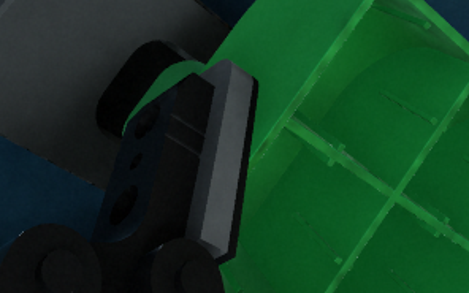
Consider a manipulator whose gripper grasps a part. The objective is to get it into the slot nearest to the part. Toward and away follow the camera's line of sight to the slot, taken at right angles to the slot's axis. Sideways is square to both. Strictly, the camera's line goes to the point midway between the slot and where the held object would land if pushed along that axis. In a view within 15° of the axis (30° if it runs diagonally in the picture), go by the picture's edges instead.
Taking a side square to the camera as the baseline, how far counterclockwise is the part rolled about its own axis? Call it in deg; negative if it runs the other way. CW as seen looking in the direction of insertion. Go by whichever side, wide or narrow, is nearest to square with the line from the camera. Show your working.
Across its leading end, its midline runs from (204, 199) to (269, 108)
Square to the camera, that would run from (195, 193) to (277, 115)
So it's rolled about 13° counterclockwise
Answer: +13
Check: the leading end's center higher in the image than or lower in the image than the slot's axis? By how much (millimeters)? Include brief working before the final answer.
Leading end at (237, 153), slot at (201, 130)
Gap along the axis ≈ 20.1 mm
Pushed straight in, it lands at (201, 129)
Its miss has a component of 0.3 px up in the image
Scale that way ≈ 3.72 px/mm
Offset = 0.3 / 3.72 = 0.1 mm
Answer: Higher, 0.1 mm
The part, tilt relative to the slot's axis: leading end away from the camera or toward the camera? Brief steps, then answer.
If it were straight, the part would be seen about 36° from end-on
It's seen about 30° from end-on
Its tail end leans 36 - 30 = 6° toward the camera, so its leading end points away from the camera
Answer: Away
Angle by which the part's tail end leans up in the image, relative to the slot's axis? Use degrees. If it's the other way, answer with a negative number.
-7
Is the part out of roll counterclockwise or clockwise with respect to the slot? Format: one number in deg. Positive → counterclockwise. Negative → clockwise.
+2
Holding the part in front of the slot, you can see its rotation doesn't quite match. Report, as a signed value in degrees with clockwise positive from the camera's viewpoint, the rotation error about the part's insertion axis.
-2 degrees
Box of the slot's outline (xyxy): [95, 39, 288, 209]
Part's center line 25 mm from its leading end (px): (275, 194)
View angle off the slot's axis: 33 deg
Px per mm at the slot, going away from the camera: 3.1
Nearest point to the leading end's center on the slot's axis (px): (237, 153)
